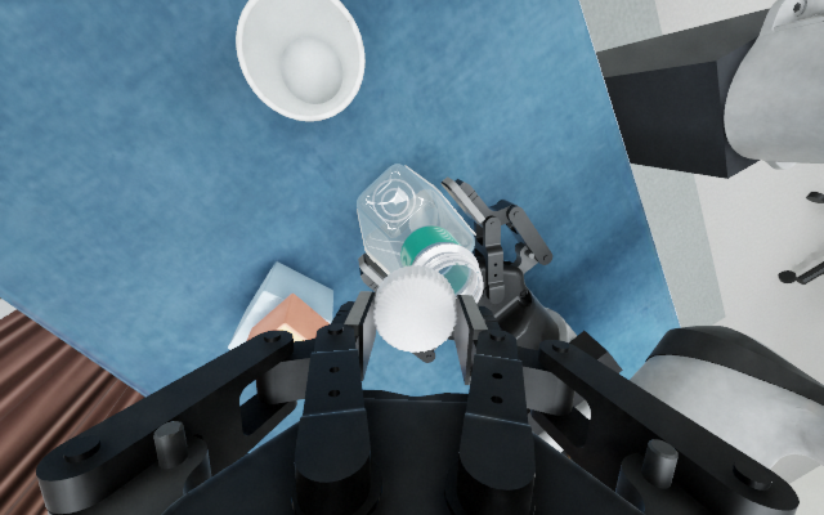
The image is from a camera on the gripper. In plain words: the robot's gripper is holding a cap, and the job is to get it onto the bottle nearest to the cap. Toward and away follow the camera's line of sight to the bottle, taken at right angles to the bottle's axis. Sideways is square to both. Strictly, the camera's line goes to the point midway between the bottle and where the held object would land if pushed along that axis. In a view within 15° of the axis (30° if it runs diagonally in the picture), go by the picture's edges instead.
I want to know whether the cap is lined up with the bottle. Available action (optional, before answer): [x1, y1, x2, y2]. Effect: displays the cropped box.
[290, 140, 530, 380]
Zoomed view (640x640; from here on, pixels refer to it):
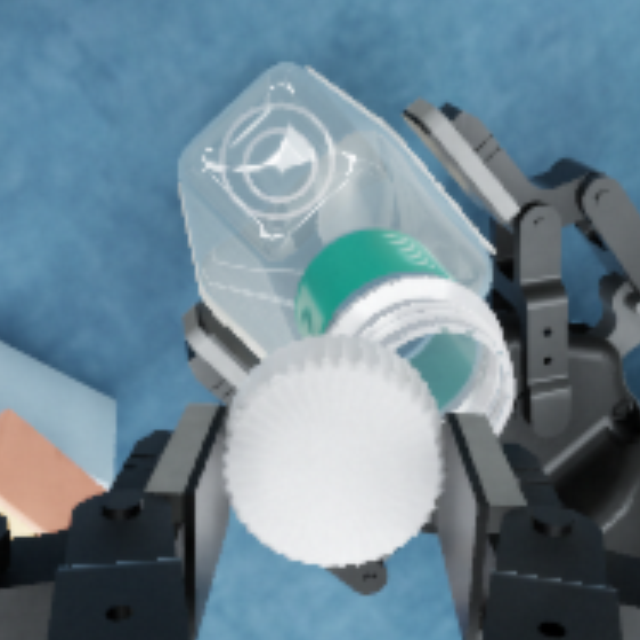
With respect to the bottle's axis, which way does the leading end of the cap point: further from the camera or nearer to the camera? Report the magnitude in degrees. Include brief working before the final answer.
Leading end at (333, 433)
10 mm back along its center line: (333, 458)
If it were straight, that would be at (346, 463)
The difference has a component of 9.9 px nearer to the camera
At about 5.24 px/mm, that's 9.9 / 5.24 = 1.9 mm
Its back end leans asin(1.9 / 10) = 11° that way, so its leading end points further from the camera
Final answer: 11° further
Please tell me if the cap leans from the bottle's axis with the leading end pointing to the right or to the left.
right
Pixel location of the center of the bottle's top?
(436, 401)
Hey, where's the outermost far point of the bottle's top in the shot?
(466, 462)
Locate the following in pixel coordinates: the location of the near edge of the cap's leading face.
(286, 341)
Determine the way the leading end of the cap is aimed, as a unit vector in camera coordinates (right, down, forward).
[0.02, -0.27, 0.96]
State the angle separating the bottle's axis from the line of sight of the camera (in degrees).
33
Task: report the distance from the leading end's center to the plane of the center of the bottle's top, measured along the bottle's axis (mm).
6.0
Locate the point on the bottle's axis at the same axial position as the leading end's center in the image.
(446, 416)
